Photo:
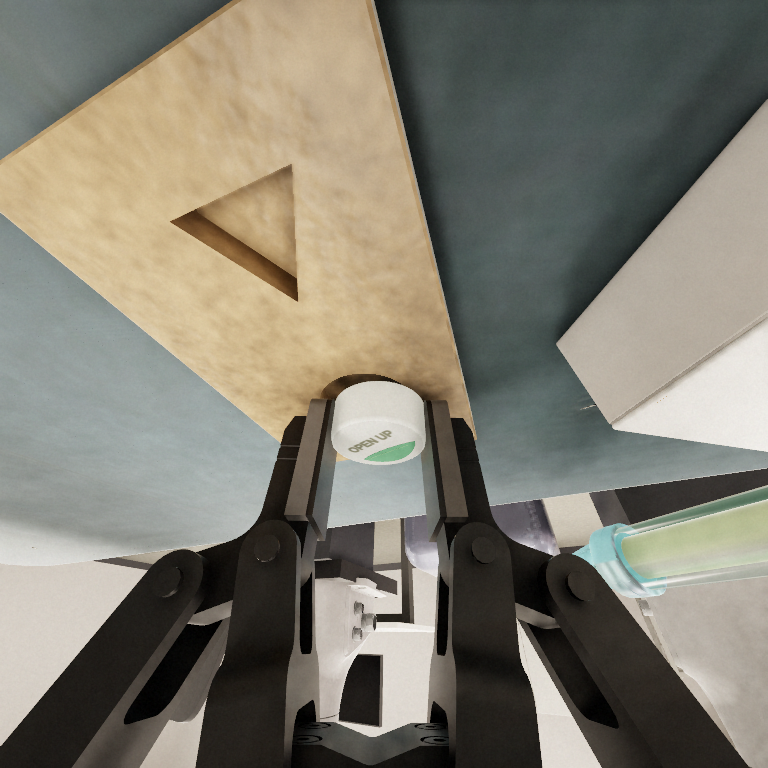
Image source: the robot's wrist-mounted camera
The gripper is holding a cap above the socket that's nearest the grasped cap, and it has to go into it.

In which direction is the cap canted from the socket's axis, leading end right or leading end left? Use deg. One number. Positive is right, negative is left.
0
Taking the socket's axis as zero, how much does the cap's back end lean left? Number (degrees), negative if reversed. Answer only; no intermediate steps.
0
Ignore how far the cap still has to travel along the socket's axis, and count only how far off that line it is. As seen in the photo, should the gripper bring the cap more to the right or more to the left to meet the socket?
It should bring it more to the left.
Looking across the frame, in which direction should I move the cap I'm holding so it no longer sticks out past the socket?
To the left.
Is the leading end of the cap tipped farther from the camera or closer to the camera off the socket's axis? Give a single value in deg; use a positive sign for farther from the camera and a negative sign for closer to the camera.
-1
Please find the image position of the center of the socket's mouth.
(367, 405)
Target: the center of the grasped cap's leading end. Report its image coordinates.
(379, 409)
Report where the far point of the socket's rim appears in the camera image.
(366, 430)
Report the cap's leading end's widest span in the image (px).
90 px
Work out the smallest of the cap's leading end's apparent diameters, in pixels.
52 px
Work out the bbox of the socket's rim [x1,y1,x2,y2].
[319, 373, 414, 430]
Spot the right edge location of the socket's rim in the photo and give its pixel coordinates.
(413, 407)
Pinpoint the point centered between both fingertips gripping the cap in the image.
(378, 431)
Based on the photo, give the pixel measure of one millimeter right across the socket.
2.8
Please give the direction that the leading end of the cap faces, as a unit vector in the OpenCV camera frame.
[0.02, -0.77, 0.64]
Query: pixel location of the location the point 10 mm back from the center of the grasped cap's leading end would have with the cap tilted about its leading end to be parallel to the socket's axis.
(378, 434)
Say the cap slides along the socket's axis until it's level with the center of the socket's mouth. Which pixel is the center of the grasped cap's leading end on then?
(379, 405)
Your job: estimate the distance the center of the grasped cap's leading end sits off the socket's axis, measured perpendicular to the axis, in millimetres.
4.5 mm
